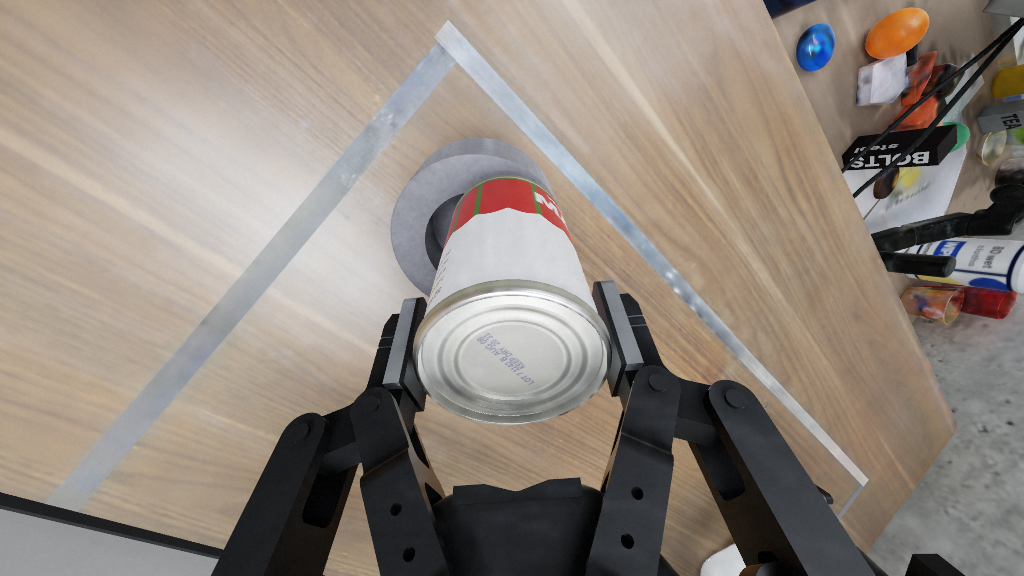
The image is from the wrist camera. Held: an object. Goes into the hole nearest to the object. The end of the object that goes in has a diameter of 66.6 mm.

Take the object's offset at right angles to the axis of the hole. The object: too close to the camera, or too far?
Too close

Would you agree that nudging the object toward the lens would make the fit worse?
Yes

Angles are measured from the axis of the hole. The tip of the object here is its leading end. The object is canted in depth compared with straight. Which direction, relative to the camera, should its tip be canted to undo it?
Away from the camera

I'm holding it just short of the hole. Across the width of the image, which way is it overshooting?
To the right.

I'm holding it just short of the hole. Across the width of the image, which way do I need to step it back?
To the left.

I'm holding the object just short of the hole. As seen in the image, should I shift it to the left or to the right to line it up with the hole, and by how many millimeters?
To the left, 17 mm
